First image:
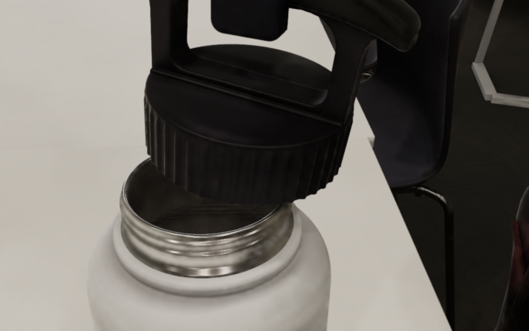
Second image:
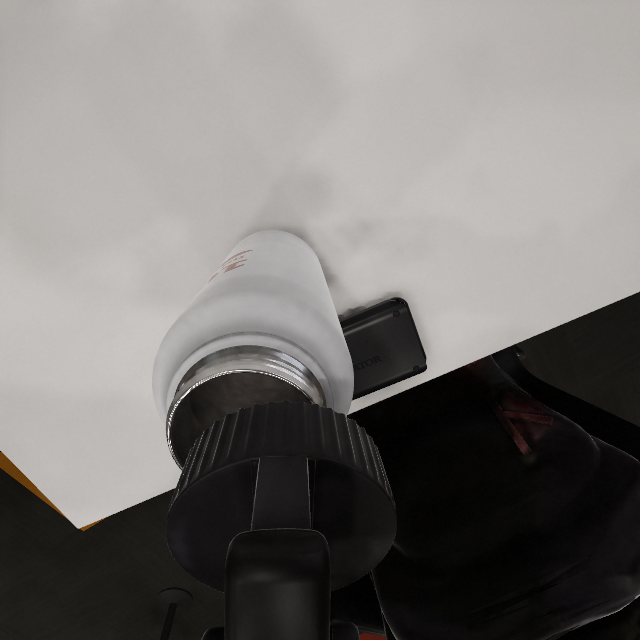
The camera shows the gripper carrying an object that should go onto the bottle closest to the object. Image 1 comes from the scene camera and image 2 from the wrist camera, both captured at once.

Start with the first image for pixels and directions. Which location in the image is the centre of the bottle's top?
(206, 184)
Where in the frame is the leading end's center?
(244, 145)
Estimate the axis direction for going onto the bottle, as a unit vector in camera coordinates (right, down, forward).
[-0.01, 0.84, 0.54]
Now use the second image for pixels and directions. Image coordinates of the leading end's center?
(285, 476)
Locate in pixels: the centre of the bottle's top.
(247, 438)
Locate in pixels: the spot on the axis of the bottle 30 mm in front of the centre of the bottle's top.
(236, 506)
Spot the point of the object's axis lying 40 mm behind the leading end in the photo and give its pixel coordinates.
(282, 605)
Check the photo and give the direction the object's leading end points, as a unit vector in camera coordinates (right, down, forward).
[-0.06, -0.46, 0.89]
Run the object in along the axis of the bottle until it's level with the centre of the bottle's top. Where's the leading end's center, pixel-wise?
(285, 456)
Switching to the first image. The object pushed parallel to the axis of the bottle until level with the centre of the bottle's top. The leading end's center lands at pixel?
(245, 168)
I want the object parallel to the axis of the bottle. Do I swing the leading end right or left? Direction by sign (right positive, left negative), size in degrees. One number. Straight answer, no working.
+5.7
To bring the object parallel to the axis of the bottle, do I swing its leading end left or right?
right
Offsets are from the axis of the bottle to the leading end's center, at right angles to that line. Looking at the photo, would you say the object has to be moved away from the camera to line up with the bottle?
No
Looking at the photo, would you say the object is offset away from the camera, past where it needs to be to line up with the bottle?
Yes
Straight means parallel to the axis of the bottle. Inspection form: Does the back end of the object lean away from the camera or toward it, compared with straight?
The back end leans 3.1° toward the camera.
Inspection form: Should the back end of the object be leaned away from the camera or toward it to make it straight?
The back end should be leaned 3.1° away from the camera.
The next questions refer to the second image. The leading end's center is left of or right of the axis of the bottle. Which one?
right
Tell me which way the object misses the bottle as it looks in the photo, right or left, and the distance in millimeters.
Right, 14.6 millimeters
